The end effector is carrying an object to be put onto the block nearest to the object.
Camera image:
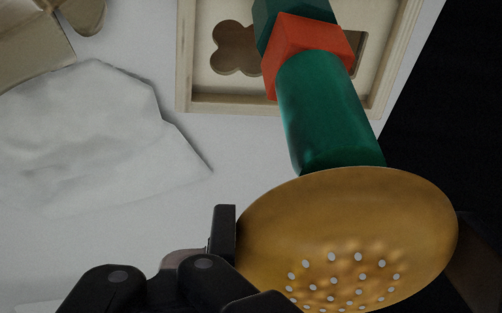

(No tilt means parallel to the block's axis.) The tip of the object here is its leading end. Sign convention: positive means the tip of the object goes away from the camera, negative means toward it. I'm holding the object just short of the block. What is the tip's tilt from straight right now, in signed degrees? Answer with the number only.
-5

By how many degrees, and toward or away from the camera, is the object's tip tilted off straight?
5 degrees, toward the camera.

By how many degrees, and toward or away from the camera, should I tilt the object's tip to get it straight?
5 degrees, away from the camera.

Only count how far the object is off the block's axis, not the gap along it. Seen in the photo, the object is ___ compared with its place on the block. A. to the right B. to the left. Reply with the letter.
B

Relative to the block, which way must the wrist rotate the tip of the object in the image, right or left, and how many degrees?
Left, 4 degrees

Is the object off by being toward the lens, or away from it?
Away from the lens, 9.2 mm.

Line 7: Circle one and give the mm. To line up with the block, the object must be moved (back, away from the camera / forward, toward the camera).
Forward, toward the camera, 9.2 mm
